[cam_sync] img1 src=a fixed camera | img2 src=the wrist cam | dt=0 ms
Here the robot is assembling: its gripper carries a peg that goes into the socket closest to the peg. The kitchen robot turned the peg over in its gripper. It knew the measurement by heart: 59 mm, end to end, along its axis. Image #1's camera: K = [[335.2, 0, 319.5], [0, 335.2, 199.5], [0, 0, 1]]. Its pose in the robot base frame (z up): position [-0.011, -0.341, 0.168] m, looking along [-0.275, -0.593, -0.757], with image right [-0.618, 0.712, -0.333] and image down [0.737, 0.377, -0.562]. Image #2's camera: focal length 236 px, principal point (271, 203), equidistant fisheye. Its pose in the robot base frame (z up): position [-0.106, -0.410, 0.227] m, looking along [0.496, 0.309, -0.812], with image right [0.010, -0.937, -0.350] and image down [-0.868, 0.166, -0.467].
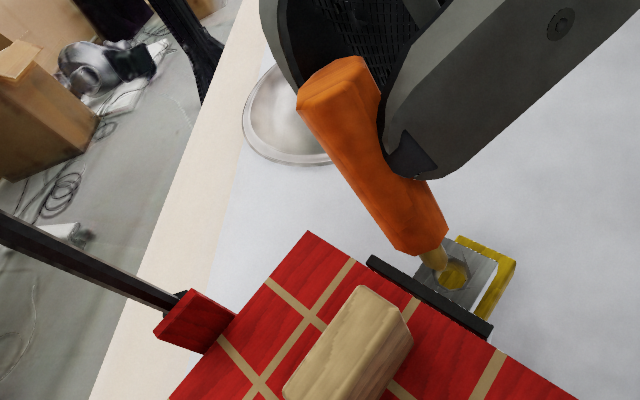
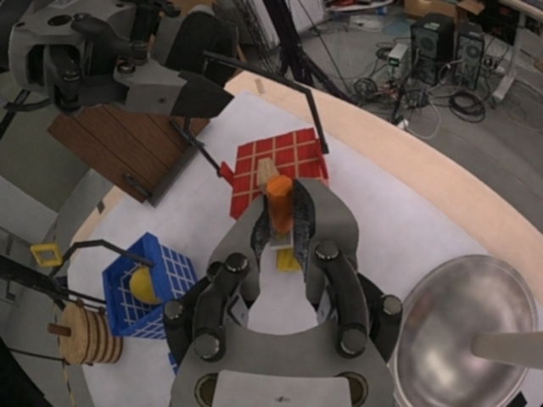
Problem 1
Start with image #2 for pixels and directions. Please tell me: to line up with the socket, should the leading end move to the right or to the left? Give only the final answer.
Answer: left

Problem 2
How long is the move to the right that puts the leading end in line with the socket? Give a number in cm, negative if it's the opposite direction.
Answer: -0.3
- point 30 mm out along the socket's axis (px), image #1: (445, 212)
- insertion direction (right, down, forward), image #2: [0.35, 0.47, 0.81]

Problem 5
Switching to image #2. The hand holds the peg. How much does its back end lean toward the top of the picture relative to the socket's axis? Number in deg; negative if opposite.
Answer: 0
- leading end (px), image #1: (440, 266)
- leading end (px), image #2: (283, 232)
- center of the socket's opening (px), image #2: (279, 233)

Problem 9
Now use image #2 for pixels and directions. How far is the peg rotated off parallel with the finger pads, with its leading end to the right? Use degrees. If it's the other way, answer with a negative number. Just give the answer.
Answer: 0
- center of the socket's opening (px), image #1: (451, 274)
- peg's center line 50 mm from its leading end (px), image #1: (351, 120)

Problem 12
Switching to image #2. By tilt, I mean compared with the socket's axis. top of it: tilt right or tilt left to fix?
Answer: left

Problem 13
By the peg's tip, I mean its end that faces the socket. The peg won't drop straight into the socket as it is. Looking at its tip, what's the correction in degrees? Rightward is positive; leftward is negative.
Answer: +16°
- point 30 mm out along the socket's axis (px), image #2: (264, 216)
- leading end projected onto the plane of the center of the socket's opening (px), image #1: (440, 268)
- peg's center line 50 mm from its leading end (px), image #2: (280, 194)
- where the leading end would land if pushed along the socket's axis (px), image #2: (284, 233)

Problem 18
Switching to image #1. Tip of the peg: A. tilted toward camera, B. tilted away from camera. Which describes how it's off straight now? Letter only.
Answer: A

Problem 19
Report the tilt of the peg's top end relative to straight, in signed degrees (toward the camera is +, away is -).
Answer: -9°
